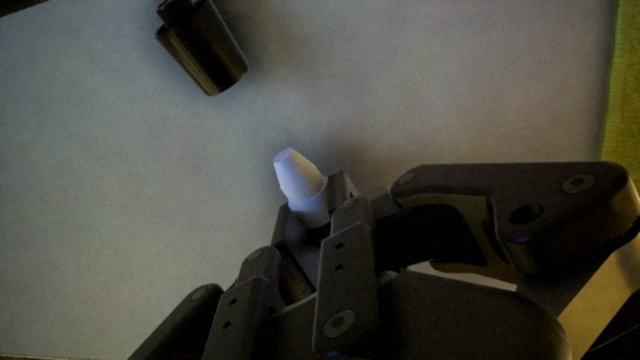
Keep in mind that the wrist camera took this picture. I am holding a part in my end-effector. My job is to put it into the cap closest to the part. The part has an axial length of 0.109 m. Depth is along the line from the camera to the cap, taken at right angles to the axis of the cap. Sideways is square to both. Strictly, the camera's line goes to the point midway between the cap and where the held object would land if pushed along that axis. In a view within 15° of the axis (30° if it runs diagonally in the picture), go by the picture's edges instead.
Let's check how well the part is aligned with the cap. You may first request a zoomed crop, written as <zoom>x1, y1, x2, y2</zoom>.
<zoom>160, 10, 420, 270</zoom>
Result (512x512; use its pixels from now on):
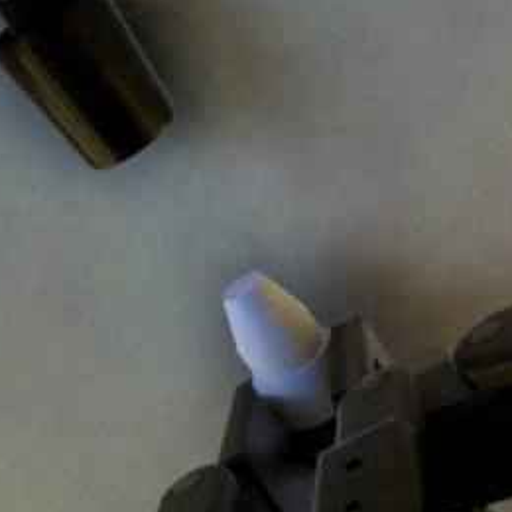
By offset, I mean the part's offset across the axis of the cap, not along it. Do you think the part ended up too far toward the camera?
Yes
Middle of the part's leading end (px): (242, 286)
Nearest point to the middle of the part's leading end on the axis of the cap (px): (237, 279)
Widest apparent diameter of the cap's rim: 92 px
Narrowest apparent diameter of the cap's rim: 27 px
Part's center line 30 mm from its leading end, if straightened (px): (325, 399)
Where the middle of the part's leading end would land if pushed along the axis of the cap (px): (136, 142)
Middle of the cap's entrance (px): (132, 137)
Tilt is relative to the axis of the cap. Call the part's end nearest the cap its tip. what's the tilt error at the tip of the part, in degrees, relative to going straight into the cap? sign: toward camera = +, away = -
-6°
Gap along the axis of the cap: 31.2 mm
